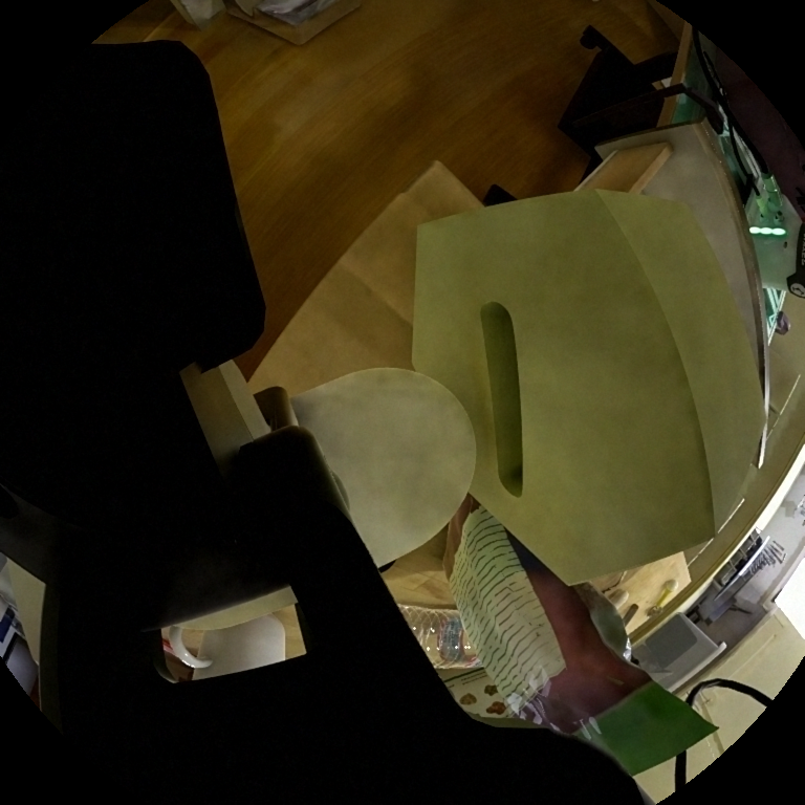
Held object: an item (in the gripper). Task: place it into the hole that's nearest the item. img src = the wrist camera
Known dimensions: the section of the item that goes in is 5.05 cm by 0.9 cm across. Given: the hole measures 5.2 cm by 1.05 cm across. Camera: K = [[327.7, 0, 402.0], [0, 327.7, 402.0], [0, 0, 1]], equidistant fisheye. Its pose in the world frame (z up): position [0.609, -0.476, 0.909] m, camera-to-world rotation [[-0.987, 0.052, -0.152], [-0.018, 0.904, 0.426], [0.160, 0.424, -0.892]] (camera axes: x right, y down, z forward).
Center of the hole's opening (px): [506, 413]
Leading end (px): [471, 432]
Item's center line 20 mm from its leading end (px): [401, 467]
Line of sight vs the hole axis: 58°
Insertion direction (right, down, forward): [0.88, -0.37, 0.28]
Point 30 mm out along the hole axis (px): [388, 471]
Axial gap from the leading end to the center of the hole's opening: 0.0052 m
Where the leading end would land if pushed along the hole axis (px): [487, 423]
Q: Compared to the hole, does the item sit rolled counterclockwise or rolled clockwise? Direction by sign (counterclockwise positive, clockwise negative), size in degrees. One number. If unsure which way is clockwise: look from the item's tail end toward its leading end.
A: 4
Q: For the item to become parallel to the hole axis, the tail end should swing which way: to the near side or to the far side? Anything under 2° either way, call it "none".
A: none
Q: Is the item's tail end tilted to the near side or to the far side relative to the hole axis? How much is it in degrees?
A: Near side, 1°
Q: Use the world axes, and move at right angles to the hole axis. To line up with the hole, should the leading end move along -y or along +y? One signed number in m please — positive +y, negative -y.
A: -0.0071
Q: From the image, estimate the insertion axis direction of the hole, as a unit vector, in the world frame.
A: [-0.94, -0.24, -0.26]
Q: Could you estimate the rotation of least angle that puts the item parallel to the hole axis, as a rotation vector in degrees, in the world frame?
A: [0, 1, 0]
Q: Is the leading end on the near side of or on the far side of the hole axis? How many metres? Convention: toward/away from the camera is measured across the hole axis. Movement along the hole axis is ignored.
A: Far side, 0.0107 m
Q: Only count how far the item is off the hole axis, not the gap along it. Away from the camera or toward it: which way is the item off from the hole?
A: away
